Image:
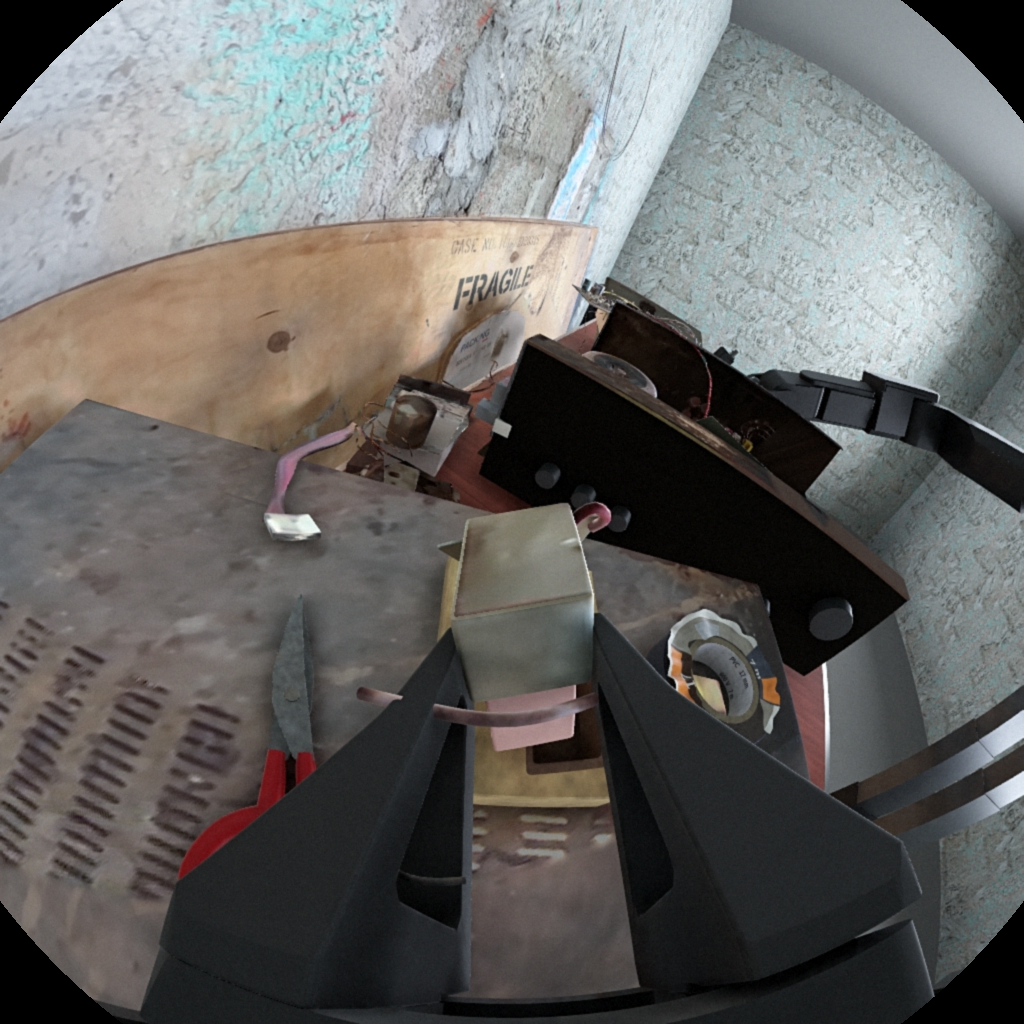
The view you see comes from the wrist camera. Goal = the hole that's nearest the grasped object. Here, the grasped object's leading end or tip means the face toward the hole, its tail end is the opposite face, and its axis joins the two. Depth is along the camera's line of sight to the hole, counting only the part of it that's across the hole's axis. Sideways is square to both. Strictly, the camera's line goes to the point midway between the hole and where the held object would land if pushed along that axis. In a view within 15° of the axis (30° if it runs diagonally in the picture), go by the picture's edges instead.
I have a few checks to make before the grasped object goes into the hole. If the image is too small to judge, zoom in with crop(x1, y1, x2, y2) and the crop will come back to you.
crop(360, 440, 800, 880)
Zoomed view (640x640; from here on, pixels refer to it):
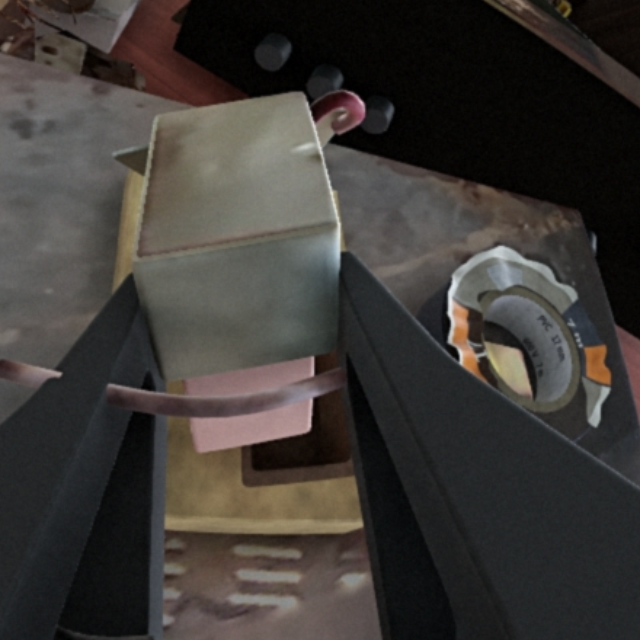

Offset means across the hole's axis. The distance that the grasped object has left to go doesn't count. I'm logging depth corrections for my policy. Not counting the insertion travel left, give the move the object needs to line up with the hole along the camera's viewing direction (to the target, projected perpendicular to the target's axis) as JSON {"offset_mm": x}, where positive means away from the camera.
{"offset_mm": 11.9}

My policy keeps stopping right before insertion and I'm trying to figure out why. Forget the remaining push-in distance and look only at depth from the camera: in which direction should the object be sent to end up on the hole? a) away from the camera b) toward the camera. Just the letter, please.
a

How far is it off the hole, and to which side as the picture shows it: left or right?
9.5 mm to the left

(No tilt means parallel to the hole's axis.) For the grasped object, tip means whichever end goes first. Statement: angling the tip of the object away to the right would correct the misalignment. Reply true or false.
false

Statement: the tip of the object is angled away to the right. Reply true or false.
true
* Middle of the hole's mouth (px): (298, 387)
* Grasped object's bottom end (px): (249, 369)
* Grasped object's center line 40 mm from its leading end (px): (227, 212)
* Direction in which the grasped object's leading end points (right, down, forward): [0.12, 0.88, 0.47]
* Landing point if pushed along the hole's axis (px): (232, 387)
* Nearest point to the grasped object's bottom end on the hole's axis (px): (318, 370)
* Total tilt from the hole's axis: 30°
